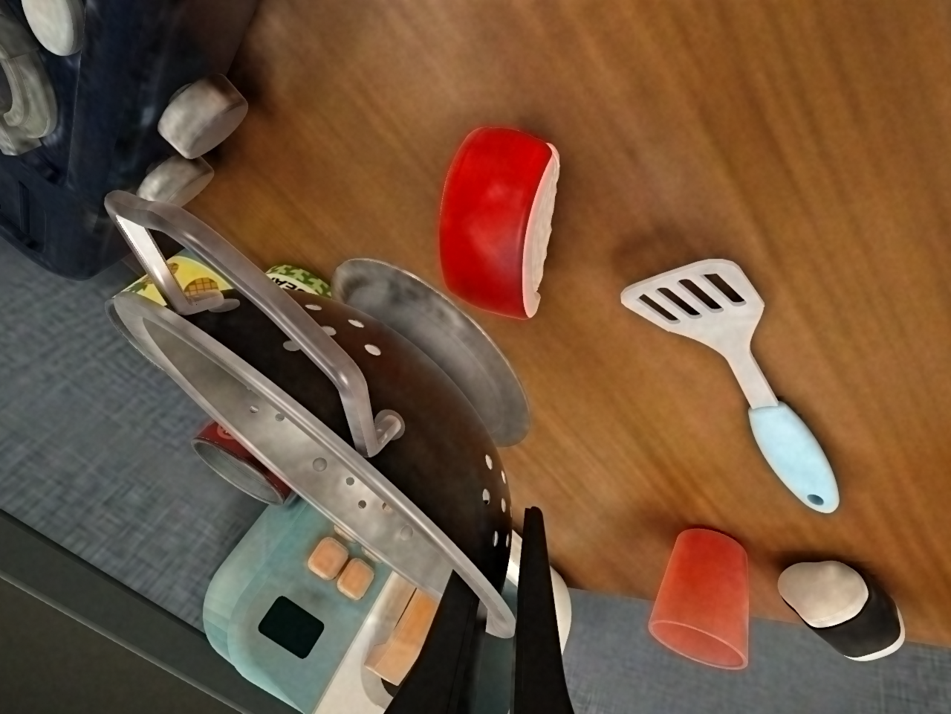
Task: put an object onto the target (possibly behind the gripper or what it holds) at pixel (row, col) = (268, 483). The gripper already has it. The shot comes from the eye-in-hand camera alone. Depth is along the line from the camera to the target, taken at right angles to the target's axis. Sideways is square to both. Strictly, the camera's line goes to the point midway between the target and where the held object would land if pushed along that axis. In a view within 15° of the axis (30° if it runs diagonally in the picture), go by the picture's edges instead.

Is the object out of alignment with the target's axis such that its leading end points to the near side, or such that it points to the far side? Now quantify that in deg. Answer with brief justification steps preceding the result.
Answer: If it were straight, the object would be seen about 57° from end-on
It's seen about 66° from end-on
Its tail end leans 66 - 57 = 9° to the far side, so its leading end points to the near side
Answer: Near side, 9°
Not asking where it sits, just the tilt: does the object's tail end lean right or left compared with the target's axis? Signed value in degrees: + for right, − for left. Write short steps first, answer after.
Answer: Leading end at (426, 360)
30 mm back along its center line: (341, 454)
If it were straight, that would be at (356, 458)
The difference has a component of 15.3 px left
At about 4.73 px/mm, that's 15.3 / 4.73 = 3.2 mm
Its tail end leans asin(3.2 / 30) = 6° that way, so its leading end points right
Answer: -6
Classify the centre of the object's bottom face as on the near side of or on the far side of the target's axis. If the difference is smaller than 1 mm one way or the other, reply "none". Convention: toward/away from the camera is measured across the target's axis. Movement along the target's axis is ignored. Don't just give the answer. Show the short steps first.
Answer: Leading end at (426, 360), target at (483, 268)
Gap along the axis ≈ 34.1 mm
Pushed straight on, it lands at (483, 279)
Its miss has a component of 8.2 px to the far side
Scale that way ≈ 2.53 px/mm
Offset = 8.2 / 2.53 = 3.2 mm
Answer: Far side
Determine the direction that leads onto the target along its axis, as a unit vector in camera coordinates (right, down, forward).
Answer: [0.42, -0.68, 0.60]
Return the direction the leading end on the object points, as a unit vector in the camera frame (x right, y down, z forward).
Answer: [0.57, -0.68, 0.47]
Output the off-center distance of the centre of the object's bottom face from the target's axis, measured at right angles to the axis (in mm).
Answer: 3.8 mm
